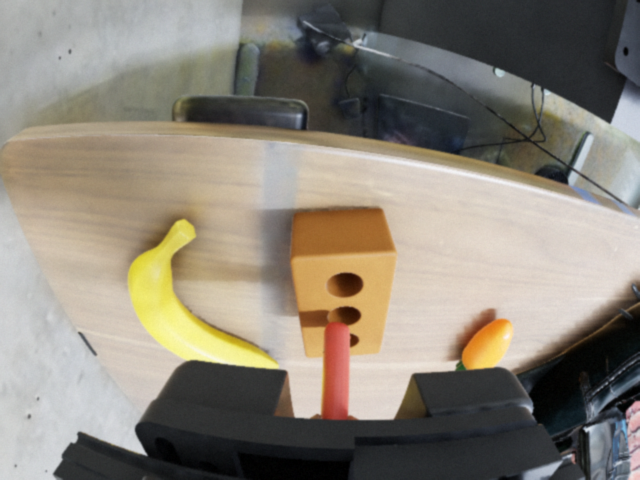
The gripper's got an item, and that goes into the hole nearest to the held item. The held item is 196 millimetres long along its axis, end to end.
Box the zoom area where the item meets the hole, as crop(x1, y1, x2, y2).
crop(250, 260, 430, 440)
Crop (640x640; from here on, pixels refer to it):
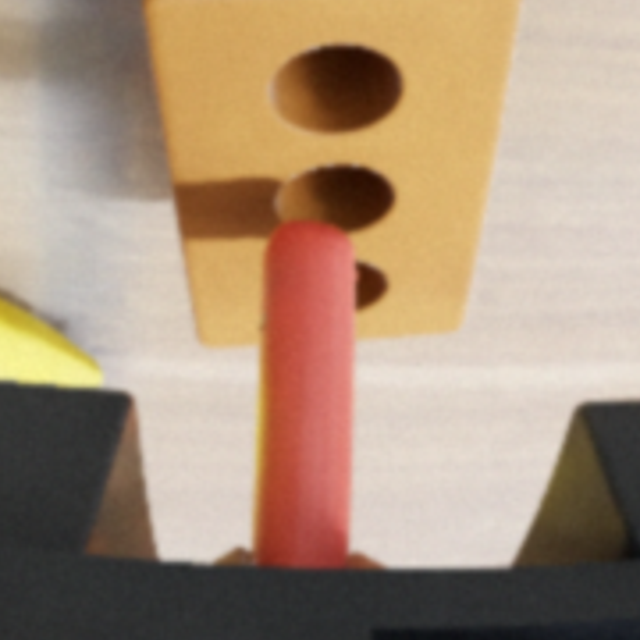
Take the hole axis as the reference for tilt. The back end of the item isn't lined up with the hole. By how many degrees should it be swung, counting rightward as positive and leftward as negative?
+9°
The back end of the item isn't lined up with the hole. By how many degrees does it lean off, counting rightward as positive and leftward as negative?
-9°
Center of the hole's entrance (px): [334, 201]
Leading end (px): [309, 232]
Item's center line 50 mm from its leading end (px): [274, 515]
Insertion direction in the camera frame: [-0.03, -0.63, 0.77]
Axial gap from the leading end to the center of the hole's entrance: 5.9 mm
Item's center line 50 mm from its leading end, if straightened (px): [330, 515]
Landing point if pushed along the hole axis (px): [307, 204]
